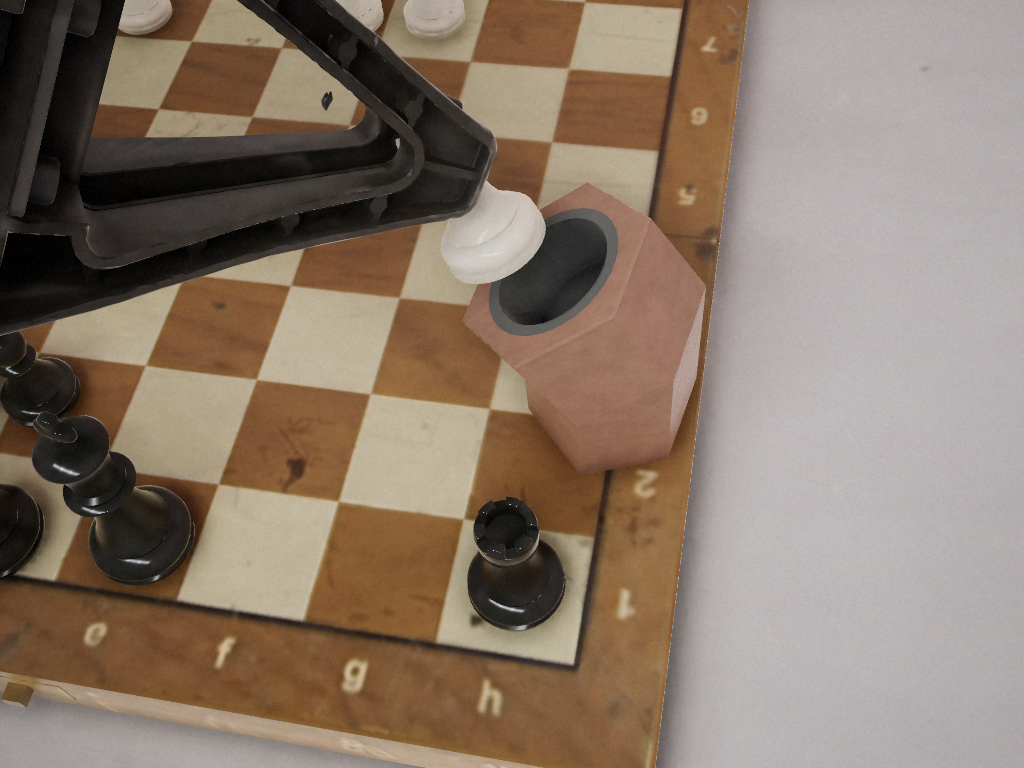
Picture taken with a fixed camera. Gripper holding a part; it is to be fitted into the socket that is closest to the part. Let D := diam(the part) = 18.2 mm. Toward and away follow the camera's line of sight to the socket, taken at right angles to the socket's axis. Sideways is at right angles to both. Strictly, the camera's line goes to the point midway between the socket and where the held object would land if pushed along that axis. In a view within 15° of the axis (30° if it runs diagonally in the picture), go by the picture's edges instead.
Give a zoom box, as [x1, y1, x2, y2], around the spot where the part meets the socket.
[430, 130, 700, 400]
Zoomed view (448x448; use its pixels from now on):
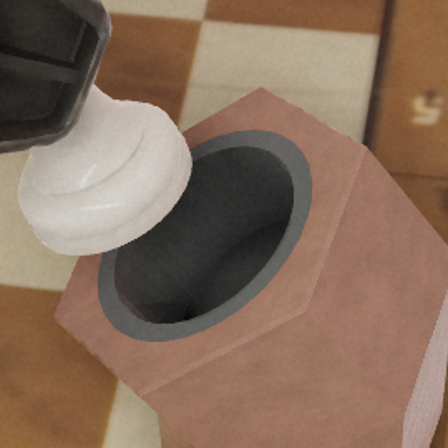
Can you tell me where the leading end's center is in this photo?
(113, 193)
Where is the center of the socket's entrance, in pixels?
(201, 233)
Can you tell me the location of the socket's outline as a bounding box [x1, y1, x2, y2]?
[114, 146, 293, 323]
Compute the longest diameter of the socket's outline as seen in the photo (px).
215 px
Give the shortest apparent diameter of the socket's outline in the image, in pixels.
131 px
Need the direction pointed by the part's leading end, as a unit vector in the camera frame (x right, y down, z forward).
[0.42, 0.62, 0.66]
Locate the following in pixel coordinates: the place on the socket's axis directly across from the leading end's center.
(139, 168)
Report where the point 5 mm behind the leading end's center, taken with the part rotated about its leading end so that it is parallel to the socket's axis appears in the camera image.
(85, 164)
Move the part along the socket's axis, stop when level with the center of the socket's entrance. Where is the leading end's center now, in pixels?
(176, 257)
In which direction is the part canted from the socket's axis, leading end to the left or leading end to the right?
Left
